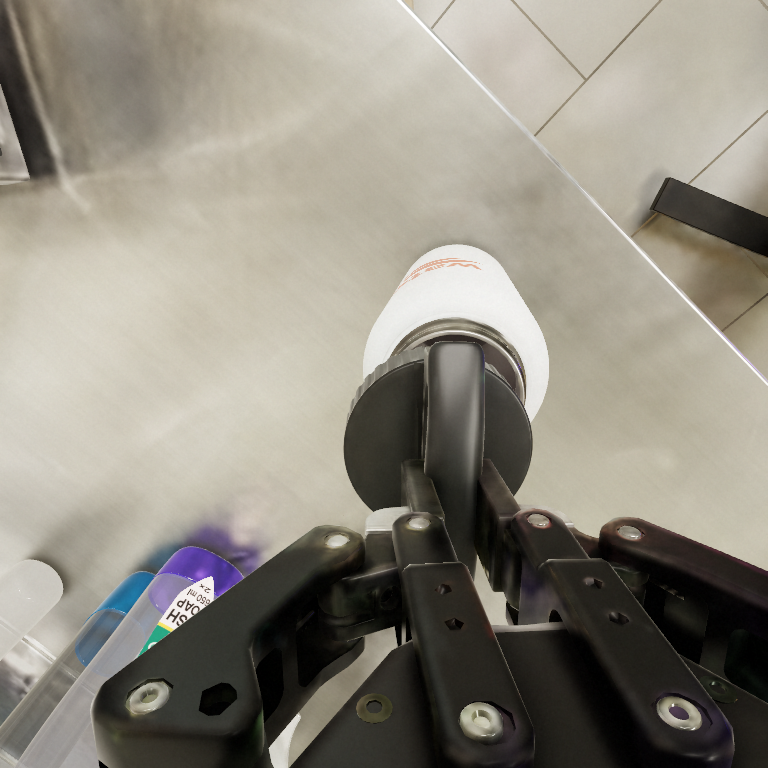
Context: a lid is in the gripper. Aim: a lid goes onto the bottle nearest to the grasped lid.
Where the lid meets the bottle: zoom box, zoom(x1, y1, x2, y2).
zoom(290, 320, 580, 610)
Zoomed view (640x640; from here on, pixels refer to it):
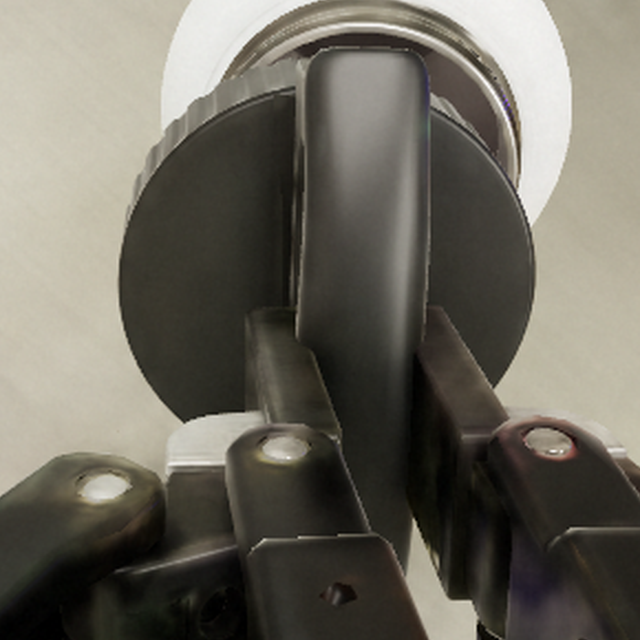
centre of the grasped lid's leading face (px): (315, 244)
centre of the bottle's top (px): (360, 173)
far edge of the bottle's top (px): (351, 313)
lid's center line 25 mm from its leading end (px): (330, 299)
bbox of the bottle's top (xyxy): [207, 21, 516, 311]
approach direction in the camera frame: [0.12, -0.32, 0.94]
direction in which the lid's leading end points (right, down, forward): [-0.01, -0.27, 0.96]
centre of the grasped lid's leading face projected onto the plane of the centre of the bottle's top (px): (320, 200)
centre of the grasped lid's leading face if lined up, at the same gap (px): (360, 215)
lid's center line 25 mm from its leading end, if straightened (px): (309, 307)
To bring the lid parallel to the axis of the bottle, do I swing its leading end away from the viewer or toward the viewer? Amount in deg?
3° toward
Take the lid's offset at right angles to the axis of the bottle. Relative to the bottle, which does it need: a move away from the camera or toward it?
toward
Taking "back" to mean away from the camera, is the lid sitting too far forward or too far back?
too far back
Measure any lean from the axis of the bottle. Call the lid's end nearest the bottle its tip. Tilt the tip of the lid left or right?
Right
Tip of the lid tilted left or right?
Left
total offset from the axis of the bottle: 9.6 mm
